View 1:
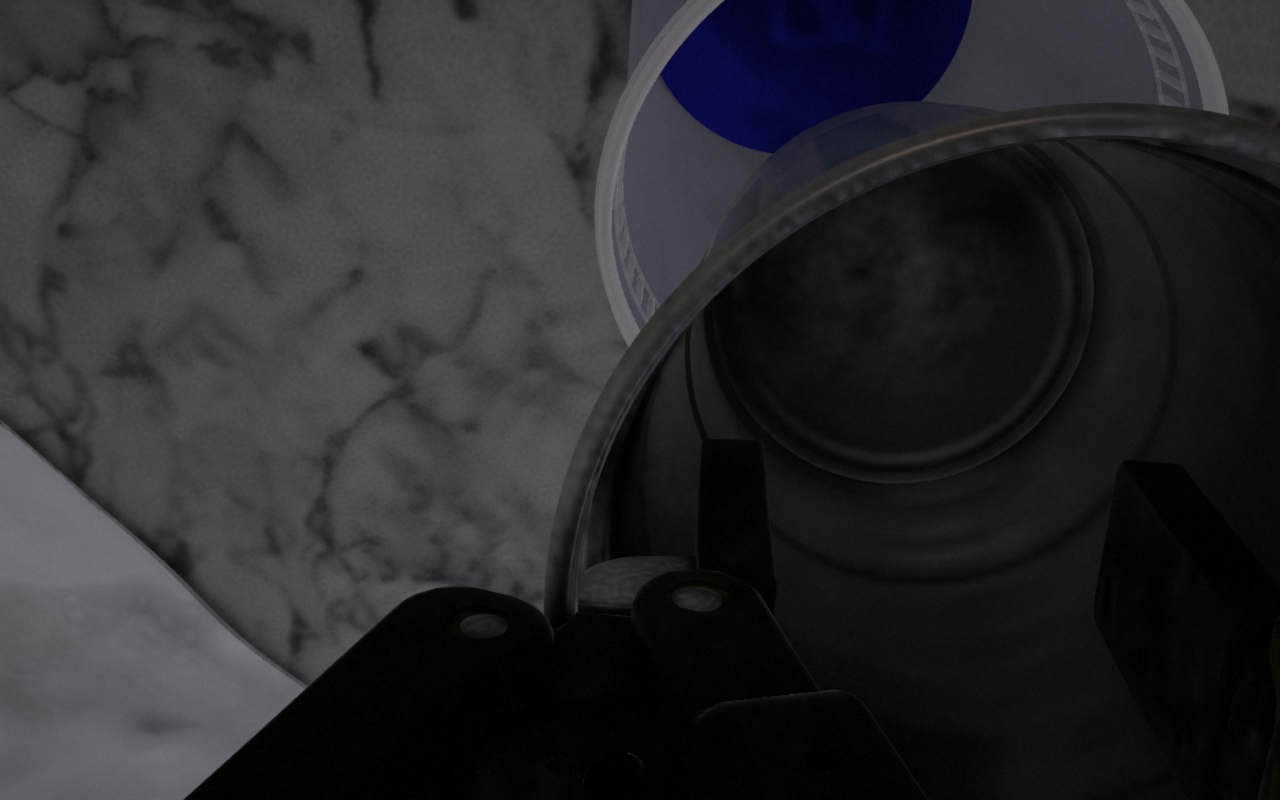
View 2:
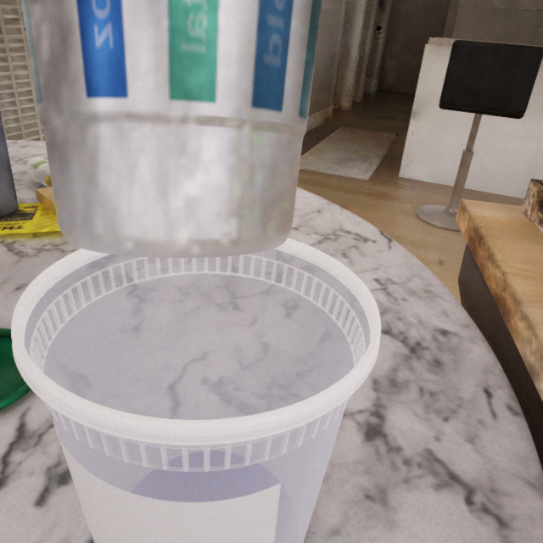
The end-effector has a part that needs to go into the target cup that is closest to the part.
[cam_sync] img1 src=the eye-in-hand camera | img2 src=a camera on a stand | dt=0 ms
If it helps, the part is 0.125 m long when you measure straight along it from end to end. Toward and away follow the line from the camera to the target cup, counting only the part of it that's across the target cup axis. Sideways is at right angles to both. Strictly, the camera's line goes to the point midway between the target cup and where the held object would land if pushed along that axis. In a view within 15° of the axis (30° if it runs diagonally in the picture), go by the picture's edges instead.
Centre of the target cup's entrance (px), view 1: [915, 222]
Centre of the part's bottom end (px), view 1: [900, 299]
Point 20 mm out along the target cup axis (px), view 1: [941, 275]
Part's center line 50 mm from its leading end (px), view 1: [946, 393]
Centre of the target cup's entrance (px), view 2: [206, 294]
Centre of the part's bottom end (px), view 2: [181, 239]
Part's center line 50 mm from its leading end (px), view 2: [179, 65]
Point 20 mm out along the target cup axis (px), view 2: [207, 239]
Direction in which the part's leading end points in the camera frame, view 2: [-0.03, 0.97, 0.23]
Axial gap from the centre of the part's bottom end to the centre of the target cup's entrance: 20.5 mm
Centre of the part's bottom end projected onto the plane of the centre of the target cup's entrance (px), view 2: [182, 296]
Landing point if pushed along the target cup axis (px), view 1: [876, 244]
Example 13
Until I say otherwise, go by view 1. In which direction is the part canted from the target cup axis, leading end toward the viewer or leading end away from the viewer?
Away
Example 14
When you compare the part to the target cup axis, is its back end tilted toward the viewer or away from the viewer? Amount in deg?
Toward, 15°
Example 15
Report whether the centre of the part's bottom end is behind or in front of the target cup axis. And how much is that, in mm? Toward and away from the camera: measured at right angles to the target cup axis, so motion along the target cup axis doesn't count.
Behind, 0.6 mm
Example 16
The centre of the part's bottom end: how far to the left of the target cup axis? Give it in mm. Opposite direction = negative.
+8.0
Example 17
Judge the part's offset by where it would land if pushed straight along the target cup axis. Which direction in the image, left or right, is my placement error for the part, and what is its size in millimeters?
Left, 8.0 mm
